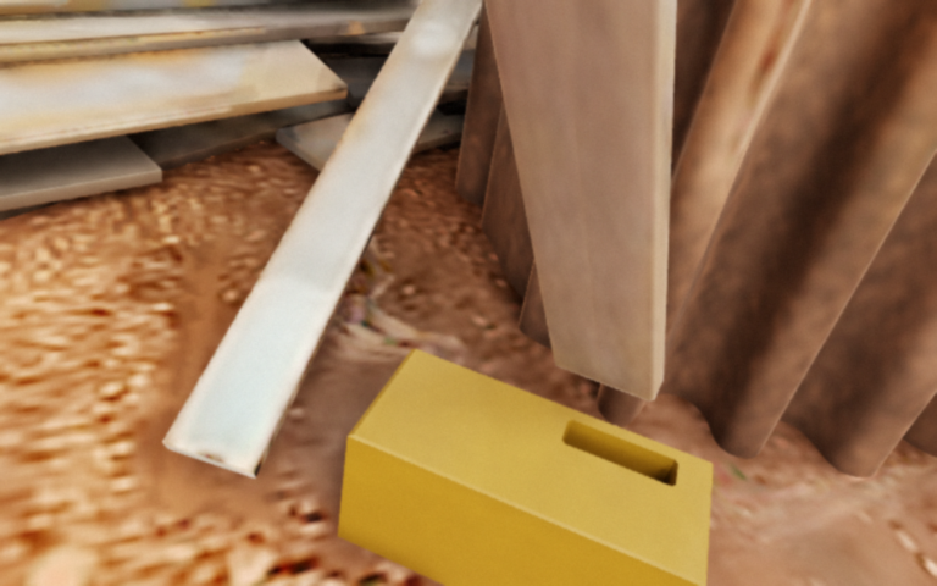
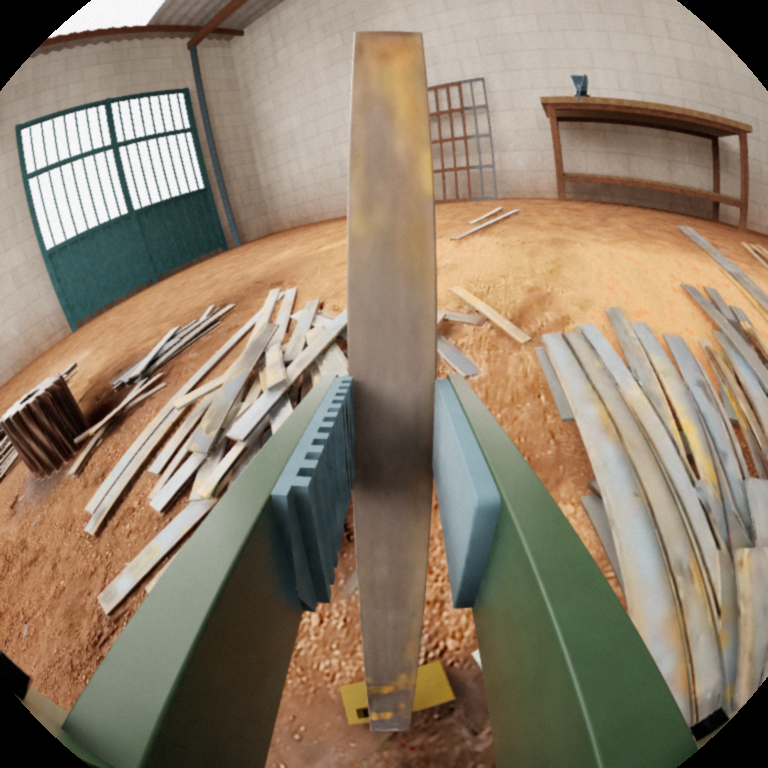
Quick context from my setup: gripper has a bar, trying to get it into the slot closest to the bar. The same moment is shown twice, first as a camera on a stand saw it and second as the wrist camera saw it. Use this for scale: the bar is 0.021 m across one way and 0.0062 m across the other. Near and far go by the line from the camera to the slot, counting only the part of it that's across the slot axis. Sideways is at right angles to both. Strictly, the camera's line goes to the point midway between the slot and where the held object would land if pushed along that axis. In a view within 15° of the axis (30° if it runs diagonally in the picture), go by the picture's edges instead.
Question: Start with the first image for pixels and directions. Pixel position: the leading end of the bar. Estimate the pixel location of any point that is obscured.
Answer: (607, 370)
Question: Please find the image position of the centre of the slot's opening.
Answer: (620, 451)
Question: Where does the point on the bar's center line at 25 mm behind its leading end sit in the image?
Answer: (600, 290)
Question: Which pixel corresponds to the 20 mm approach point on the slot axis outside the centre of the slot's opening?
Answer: (656, 372)
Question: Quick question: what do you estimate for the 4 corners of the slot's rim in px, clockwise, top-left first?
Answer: (569, 418), (678, 461), (675, 487), (560, 442)
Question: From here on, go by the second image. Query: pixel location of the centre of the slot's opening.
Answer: (374, 710)
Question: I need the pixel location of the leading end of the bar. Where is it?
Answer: (390, 726)
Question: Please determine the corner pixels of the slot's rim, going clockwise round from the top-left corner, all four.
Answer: (355, 709), (391, 701), (394, 711), (358, 719)
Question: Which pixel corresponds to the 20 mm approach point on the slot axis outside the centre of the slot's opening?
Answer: (367, 710)
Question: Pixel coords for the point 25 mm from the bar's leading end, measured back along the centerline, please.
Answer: (390, 710)
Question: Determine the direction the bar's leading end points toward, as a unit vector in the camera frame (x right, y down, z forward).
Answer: [0.01, 0.99, 0.16]
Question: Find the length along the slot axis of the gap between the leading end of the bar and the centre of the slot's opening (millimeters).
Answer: 7.2
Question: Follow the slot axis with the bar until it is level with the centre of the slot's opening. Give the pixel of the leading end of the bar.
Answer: (392, 726)
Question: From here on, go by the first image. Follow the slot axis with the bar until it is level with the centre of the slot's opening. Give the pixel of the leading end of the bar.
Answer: (597, 396)
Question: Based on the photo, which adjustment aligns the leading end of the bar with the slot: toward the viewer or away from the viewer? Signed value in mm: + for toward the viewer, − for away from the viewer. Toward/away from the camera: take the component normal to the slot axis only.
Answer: 11.9
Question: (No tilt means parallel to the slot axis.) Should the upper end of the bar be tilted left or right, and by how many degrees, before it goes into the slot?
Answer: Right, 13 degrees
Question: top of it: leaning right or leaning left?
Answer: left
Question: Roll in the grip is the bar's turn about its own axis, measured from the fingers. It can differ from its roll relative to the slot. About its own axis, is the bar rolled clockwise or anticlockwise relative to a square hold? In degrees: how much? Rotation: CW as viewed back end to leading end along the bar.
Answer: 3° anticlockwise
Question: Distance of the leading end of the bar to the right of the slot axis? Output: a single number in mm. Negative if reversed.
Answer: -8.0
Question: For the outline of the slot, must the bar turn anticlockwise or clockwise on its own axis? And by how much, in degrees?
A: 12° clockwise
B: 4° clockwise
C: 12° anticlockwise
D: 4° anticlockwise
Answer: C
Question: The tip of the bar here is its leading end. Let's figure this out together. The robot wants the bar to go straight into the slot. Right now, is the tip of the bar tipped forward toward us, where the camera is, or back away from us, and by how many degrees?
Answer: Back away from us, 23 degrees.
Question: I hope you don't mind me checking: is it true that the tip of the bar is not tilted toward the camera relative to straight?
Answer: Yes
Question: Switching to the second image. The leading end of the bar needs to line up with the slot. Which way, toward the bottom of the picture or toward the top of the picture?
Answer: Up
